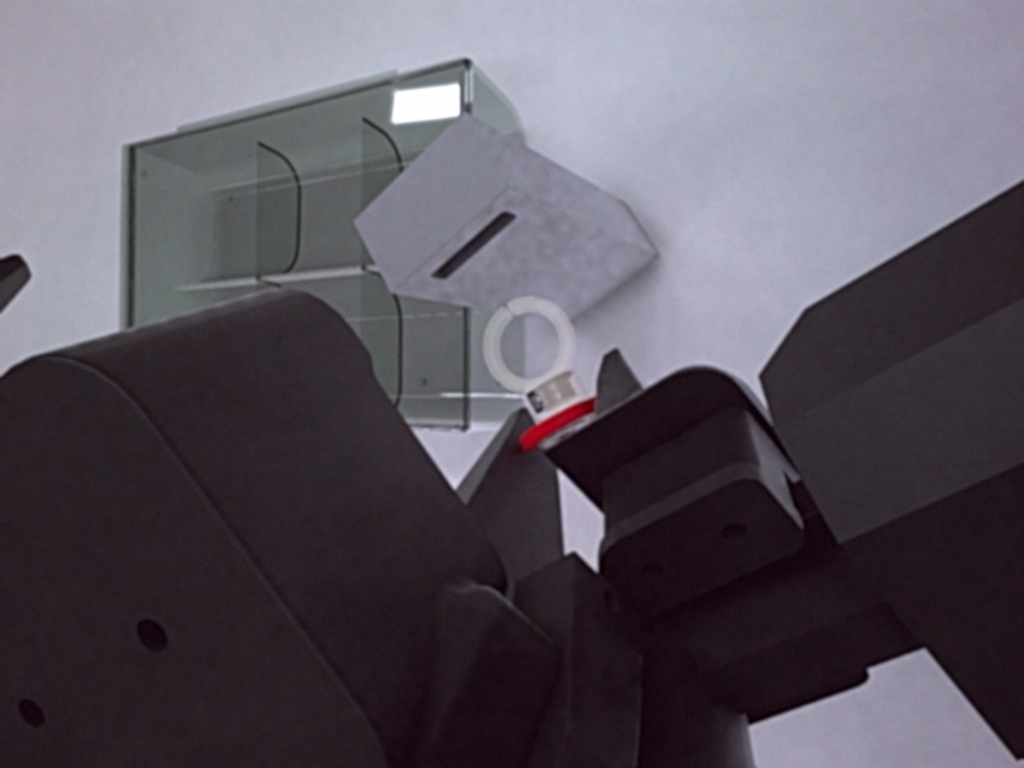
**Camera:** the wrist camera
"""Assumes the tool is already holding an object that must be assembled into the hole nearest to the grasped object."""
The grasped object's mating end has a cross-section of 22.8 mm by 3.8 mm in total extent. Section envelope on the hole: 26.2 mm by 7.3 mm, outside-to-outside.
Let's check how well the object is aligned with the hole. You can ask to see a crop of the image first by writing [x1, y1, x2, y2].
[380, 160, 730, 510]
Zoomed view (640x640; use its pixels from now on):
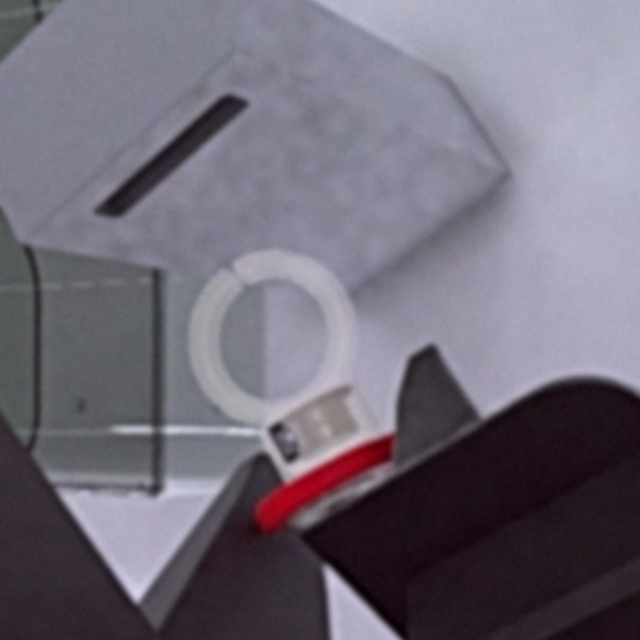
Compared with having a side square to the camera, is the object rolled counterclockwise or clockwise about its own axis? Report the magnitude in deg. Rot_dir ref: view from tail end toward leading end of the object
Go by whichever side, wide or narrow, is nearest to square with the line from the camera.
Counterclockwise, 18°
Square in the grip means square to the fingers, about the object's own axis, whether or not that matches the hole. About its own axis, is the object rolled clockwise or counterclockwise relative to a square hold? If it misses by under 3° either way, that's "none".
Clockwise
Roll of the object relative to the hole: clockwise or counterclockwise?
Clockwise
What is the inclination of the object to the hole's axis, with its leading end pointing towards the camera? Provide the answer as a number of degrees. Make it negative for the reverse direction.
5
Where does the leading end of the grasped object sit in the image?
(231, 265)
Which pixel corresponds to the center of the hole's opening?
(170, 158)
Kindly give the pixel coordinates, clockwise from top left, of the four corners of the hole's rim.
(88, 213), (226, 91), (254, 102), (119, 220)
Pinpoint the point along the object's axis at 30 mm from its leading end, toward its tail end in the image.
(340, 463)
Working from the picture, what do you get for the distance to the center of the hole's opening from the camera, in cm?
19.4 cm
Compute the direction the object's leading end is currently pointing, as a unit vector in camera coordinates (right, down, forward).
[-0.47, -0.86, 0.20]
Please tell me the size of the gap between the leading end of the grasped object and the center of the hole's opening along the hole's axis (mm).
18 mm
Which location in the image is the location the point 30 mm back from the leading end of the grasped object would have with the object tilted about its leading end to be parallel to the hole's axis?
(342, 458)
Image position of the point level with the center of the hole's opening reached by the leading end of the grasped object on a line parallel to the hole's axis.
(170, 158)
